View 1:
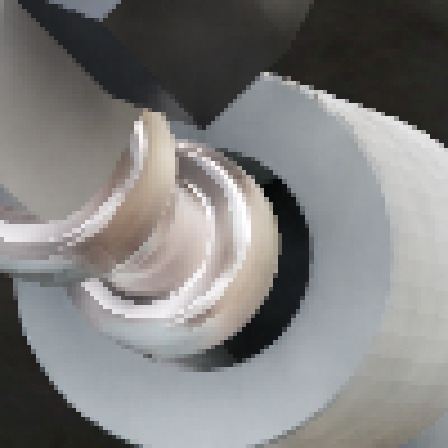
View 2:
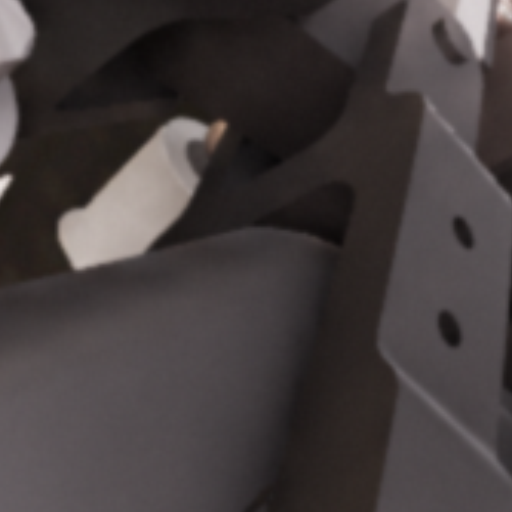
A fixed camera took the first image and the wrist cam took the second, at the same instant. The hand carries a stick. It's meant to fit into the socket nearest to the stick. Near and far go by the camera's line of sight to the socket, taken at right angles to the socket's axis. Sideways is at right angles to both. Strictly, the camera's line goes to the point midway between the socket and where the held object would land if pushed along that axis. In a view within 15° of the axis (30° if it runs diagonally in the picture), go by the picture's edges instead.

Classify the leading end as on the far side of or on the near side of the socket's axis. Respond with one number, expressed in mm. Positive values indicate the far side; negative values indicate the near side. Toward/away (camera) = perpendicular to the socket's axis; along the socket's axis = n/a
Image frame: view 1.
0.2

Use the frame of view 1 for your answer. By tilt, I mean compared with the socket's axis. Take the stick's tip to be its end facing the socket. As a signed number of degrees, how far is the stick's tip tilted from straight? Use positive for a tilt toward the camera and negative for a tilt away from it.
+6°

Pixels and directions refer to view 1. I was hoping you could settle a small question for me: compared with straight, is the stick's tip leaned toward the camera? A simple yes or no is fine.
Yes

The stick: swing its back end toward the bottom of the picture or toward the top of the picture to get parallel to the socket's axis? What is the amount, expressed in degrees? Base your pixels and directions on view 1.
10 degrees down

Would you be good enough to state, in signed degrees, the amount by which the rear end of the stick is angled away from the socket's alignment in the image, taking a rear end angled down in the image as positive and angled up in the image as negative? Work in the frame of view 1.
-10°
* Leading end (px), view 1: x=185, y=260
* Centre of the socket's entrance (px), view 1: x=202, y=259
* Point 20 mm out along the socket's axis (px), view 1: x=89, y=237
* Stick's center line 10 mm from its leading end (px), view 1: x=120, y=215
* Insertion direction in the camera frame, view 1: [0.08, 0.13, 0.99]
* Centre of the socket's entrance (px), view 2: x=214, y=168
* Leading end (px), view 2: x=225, y=159
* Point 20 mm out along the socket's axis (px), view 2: x=296, y=89
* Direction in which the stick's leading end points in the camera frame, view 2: [-0.75, 0.46, 0.48]
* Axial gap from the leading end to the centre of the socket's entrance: 2.4 mm
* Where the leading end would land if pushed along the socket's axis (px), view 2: x=215, y=168
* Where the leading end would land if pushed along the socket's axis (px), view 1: x=197, y=262
